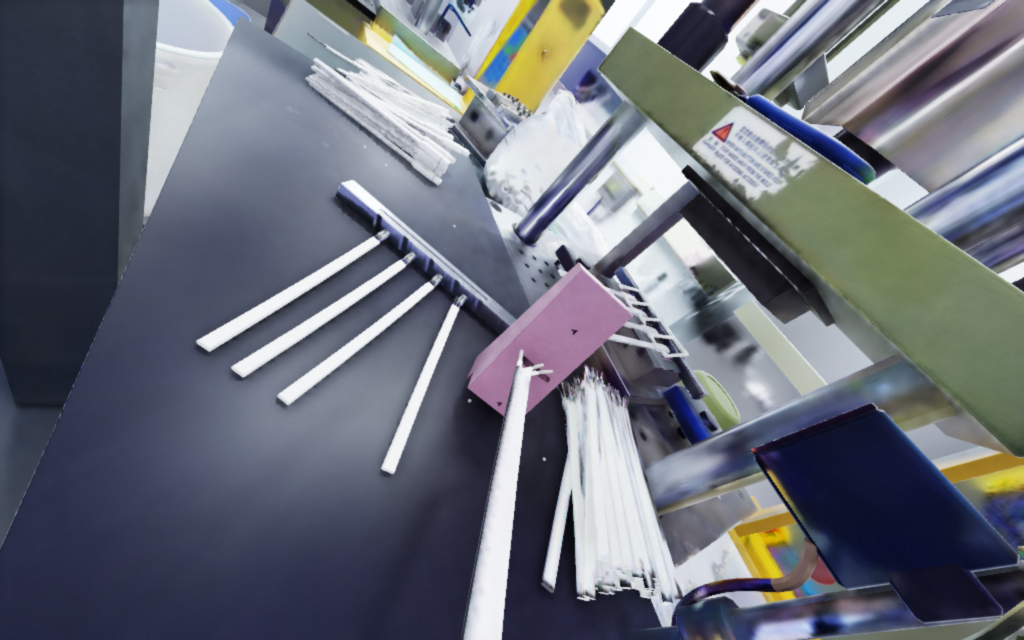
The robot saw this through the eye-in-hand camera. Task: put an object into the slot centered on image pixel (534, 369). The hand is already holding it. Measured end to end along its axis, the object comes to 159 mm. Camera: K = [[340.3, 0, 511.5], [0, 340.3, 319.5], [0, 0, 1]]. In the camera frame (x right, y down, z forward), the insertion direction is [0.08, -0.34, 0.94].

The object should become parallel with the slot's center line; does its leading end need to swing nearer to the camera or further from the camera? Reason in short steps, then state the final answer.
If it were straight, the object would be seen about 27° from end-on
It's seen about 28° from end-on
Its rear end leans 28 - 27 = 1° further from the camera, so its leading end points nearer to the camera
Answer: further

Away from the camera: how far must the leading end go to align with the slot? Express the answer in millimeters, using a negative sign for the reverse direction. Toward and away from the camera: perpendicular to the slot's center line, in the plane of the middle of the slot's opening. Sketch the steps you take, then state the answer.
Leading end at [536, 361], slot at [534, 369]
Gap along the axis ≈ 21.3 mm
Pushed straight in, it lands at [537, 346]
Its miss has a component of 23.3 px nearer to the camera
Scale that way ≈ 1.42 px/mm
Offset = 23.3 / 1.42 = 16.4 mm
Answer: 16.4

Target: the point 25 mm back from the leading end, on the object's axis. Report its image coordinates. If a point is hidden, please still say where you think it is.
[535, 384]

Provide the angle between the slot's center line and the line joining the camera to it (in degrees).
28 degrees

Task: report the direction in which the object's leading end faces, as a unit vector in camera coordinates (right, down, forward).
[0.10, -0.36, 0.93]

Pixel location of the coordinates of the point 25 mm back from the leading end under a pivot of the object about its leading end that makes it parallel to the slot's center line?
[536, 383]

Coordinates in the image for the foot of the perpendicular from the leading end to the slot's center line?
[534, 386]
